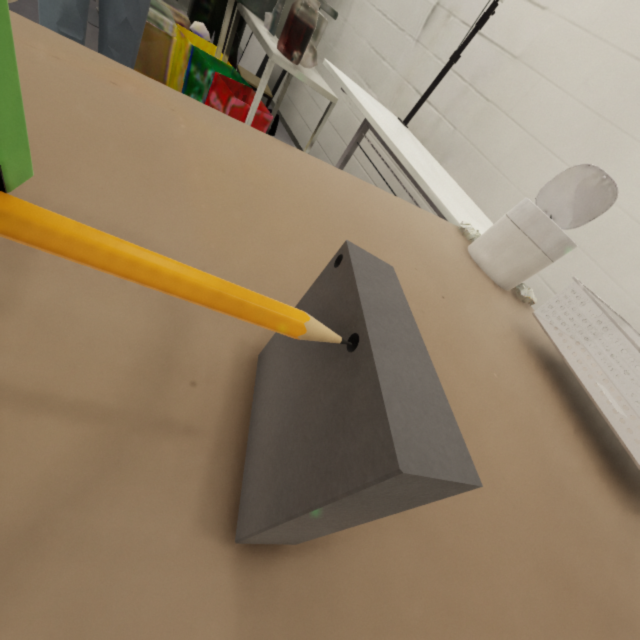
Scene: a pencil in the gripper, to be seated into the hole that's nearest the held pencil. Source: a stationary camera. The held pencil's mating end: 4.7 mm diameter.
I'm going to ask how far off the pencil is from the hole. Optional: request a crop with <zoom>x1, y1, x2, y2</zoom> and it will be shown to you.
<zoom>280, 270, 420, 410</zoom>
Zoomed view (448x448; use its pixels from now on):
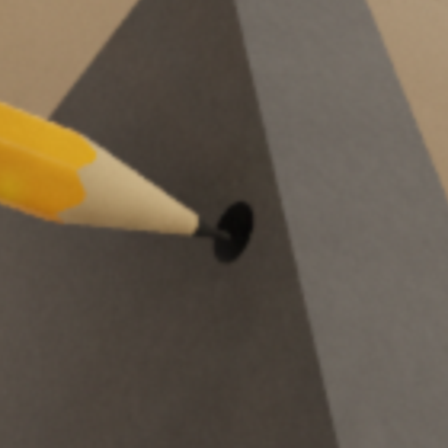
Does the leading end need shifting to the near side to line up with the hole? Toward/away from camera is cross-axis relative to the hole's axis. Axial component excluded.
no
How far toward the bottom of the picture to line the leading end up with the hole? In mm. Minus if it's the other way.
-0.6
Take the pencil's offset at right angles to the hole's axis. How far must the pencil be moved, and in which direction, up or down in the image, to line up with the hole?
0.6 mm up
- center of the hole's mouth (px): [232, 232]
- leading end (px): [230, 239]
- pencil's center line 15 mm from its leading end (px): [76, 181]
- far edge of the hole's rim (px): [216, 226]
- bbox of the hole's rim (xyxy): [212, 201, 253, 263]
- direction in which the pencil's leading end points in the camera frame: [0.85, 0.34, 0.40]
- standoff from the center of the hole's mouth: 2.6 mm
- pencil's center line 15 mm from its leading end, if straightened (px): [78, 179]
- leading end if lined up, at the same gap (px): [209, 223]
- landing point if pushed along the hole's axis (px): [254, 248]
